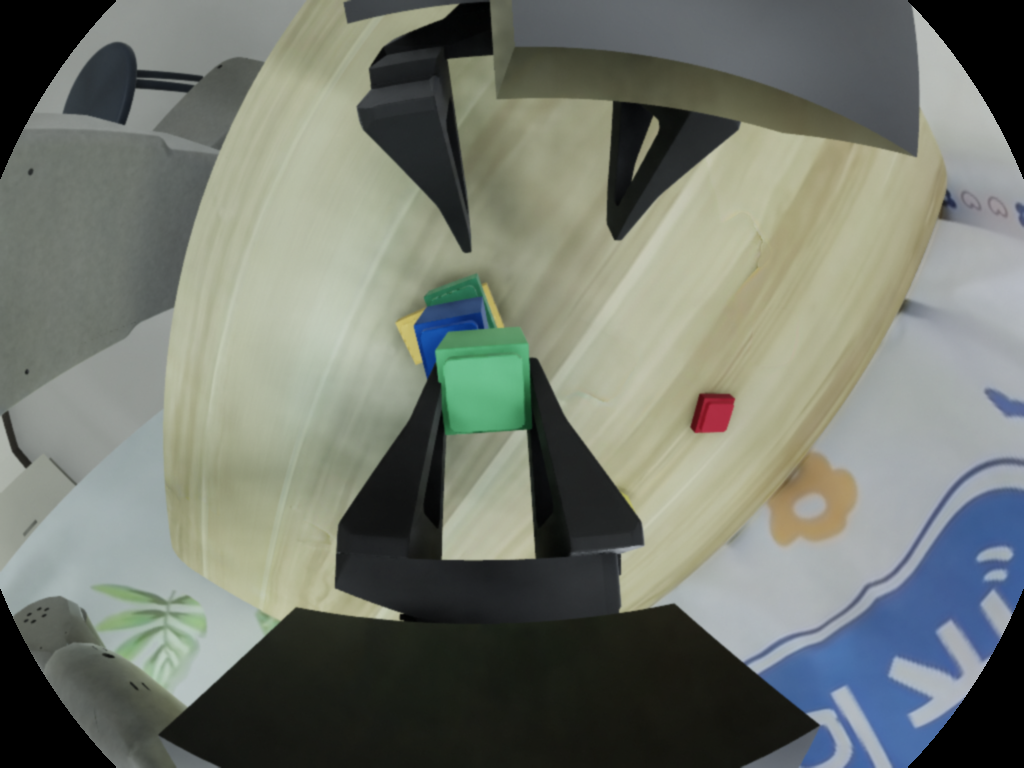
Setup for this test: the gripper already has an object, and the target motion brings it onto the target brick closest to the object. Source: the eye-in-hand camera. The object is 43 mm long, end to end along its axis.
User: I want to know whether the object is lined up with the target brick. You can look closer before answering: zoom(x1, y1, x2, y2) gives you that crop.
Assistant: zoom(400, 250, 630, 480)
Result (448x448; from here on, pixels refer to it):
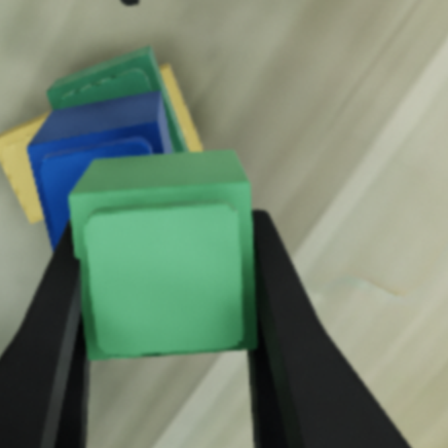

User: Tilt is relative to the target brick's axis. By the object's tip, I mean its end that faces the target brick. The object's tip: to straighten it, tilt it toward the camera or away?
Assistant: Toward, by 7°.

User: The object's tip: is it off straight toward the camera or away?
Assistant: Away, by 7°.

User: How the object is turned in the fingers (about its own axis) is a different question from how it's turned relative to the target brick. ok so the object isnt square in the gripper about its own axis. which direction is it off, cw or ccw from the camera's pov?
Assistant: ccw

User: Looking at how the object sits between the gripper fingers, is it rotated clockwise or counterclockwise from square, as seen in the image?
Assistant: Counterclockwise

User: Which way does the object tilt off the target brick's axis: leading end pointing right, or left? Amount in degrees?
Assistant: right, 1°

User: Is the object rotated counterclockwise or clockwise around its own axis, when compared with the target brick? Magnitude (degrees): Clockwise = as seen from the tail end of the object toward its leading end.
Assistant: clockwise, 6°

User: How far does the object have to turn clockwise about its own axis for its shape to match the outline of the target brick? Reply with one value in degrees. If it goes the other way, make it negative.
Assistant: -6

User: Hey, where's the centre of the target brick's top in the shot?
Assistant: (102, 203)

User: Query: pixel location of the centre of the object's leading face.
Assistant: (168, 222)

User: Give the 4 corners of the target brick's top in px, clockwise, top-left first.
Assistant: (34, 160), (148, 139), (169, 246), (61, 264)

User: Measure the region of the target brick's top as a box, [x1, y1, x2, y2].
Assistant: [34, 139, 169, 264]

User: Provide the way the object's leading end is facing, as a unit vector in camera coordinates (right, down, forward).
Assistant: [-0.05, -0.29, 0.95]

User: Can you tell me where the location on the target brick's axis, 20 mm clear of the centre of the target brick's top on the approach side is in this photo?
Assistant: (94, 236)

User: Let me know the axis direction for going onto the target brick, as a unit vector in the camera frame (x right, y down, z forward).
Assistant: [-0.06, -0.41, 0.91]

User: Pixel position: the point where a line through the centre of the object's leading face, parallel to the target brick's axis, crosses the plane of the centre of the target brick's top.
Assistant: (168, 215)

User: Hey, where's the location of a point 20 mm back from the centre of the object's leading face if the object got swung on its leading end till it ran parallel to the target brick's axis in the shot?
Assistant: (167, 258)
